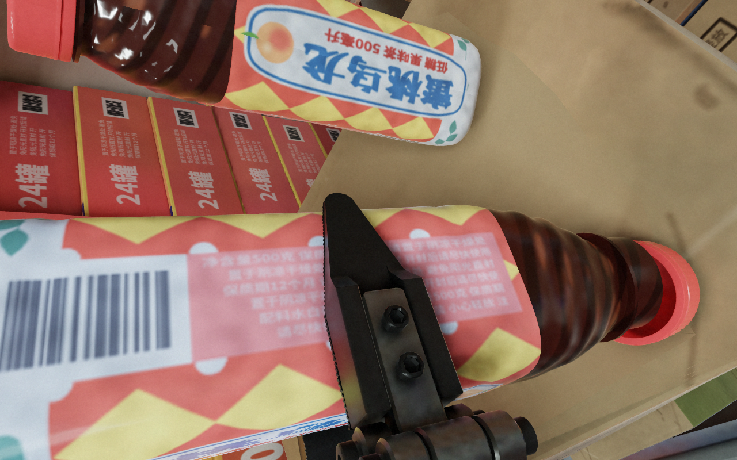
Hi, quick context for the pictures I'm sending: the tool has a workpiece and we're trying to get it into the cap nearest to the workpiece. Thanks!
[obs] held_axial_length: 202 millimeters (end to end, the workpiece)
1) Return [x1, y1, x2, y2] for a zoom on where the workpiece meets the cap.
[357, 80, 737, 460]
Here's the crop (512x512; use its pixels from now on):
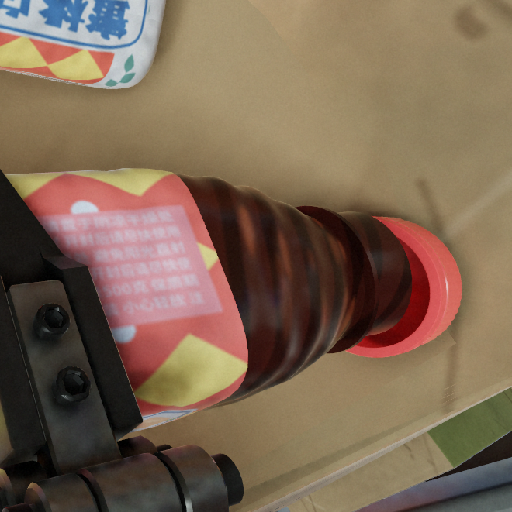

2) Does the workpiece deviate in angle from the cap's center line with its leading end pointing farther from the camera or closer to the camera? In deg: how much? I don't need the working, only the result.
closer, 18°

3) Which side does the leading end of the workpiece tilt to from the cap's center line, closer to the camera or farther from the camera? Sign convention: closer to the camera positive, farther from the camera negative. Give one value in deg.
18
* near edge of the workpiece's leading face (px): (409, 263)
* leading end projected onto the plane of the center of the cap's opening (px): (367, 271)
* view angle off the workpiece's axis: 43°
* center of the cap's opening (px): (361, 286)
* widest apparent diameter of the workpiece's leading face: 127 px
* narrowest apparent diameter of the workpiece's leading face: 100 px
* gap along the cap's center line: 7.3 mm
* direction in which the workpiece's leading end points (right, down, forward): [0.94, -0.07, 0.33]
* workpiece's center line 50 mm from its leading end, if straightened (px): (250, 286)
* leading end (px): (355, 272)

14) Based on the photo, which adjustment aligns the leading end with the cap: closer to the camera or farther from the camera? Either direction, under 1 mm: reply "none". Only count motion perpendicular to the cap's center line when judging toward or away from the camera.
farther

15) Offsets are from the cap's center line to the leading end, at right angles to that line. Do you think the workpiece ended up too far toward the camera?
Yes
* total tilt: 18°
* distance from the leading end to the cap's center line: 4.7 mm
